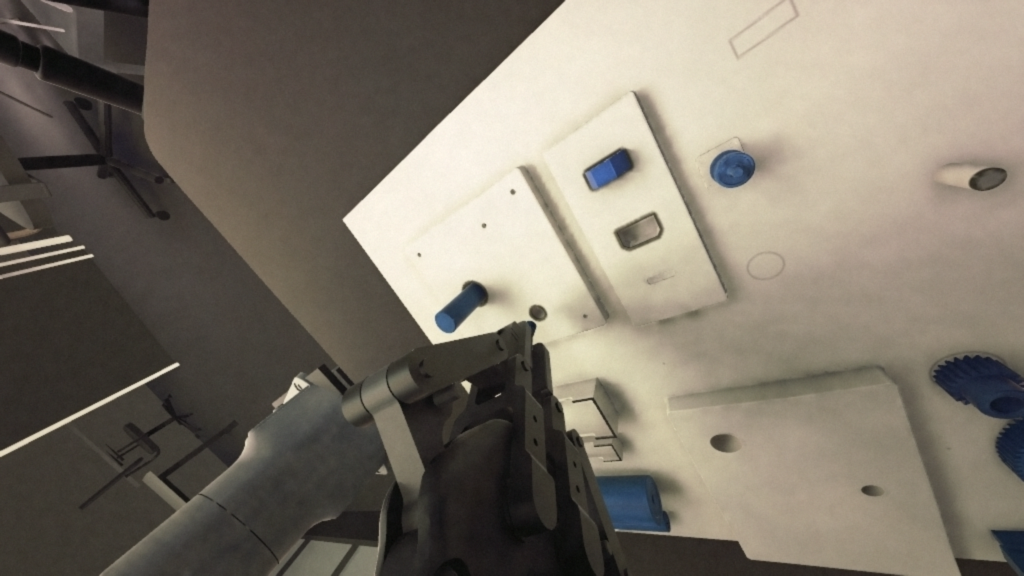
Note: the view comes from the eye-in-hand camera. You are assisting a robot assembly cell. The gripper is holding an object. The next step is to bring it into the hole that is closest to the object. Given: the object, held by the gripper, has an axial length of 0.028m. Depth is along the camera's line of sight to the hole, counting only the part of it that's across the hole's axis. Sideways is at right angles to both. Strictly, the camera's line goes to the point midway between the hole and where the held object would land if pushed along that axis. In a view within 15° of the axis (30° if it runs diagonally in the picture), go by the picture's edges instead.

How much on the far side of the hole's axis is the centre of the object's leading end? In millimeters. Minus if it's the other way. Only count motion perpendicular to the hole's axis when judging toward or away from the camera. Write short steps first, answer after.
Leading end at (530, 325), hole at (537, 313)
Gap along the axis ≈ 17.7 mm
Pushed straight in, it lands at (538, 311)
Its miss has a component of 2.0 px toward the camera
Scale that way ≈ 1.18 px/mm
Offset = 2.0 / 1.18 = 1.7 mm
Final answer: -1.7
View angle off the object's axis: 38°
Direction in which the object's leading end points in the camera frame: [0.27, -0.47, 0.84]
